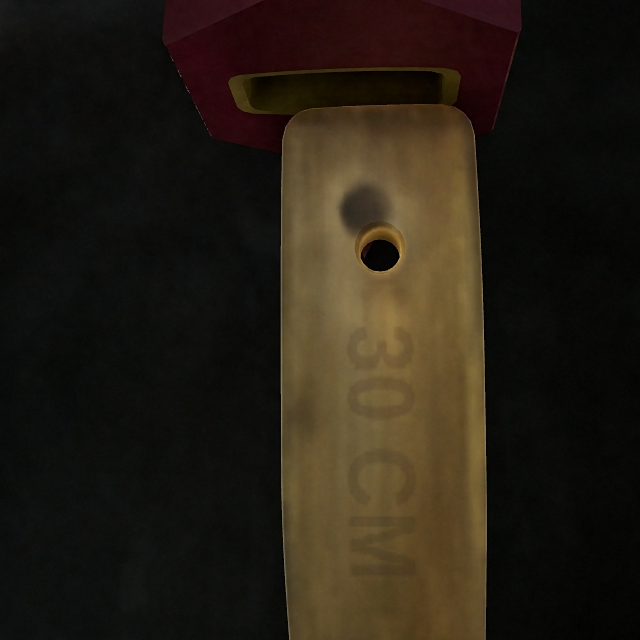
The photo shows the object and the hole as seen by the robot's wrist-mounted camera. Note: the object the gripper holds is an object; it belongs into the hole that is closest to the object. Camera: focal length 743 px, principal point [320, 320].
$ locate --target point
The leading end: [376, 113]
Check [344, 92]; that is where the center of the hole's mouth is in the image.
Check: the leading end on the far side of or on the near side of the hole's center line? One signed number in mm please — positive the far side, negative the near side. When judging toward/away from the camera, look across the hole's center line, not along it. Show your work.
Leading end at [376, 113], hole at [344, 92]
Gap along the axis ≈ 1.9 mm
Pushed straight in, it lands at [376, 100]
Its miss has a component of 8.3 px to the far side
Scale that way ≈ 3.88 px/mm
Offset = 8.3 / 3.88 = 2.1 mm
Answer: 2.1
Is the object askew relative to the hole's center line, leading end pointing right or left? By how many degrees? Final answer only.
left, 1°
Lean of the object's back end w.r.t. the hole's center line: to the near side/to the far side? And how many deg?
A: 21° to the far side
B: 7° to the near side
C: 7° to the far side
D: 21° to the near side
C
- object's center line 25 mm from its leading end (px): [378, 296]
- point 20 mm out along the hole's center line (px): [341, 235]
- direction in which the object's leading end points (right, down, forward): [0.00, -0.99, 0.12]
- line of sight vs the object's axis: 68°
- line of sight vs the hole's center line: 60°
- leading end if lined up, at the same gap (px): [344, 105]
